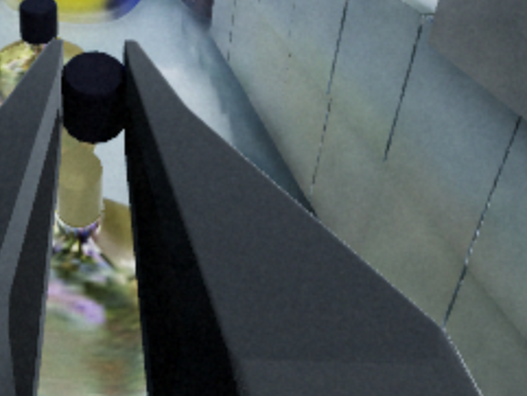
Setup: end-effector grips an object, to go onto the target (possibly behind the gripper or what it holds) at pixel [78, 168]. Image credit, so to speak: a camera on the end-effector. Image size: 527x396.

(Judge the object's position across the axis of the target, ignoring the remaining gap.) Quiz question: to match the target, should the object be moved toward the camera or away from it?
Toward it
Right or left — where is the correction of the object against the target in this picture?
Left
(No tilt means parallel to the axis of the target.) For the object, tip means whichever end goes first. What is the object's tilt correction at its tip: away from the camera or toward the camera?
The tip needs 5° toward the camera.
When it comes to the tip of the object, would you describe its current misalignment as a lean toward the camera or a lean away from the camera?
Away
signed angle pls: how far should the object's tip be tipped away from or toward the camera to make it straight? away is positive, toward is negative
-5°
